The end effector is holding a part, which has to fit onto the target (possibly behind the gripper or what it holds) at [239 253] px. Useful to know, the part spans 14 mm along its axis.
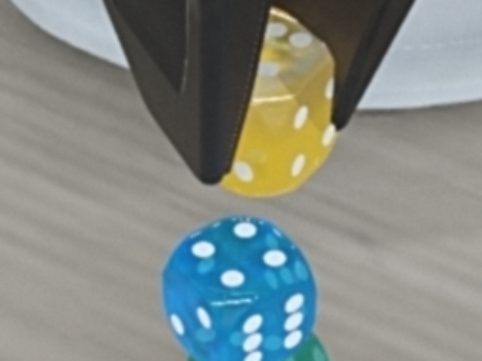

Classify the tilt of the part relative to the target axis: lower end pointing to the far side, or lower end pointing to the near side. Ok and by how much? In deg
0°

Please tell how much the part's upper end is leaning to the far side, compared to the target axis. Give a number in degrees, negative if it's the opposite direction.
0

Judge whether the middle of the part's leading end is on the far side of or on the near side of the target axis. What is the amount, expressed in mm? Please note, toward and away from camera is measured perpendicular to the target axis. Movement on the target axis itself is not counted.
near side, 1.9 mm

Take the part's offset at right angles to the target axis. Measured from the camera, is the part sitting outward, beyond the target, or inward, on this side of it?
Inward

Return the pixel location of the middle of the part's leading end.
(256, 156)

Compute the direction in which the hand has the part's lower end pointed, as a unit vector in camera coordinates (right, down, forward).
[-0.03, 0.63, 0.78]

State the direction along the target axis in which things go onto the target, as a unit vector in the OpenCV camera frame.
[-0.02, 0.63, 0.77]

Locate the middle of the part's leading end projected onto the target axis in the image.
(239, 145)

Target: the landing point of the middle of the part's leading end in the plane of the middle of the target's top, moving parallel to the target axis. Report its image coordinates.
(254, 264)
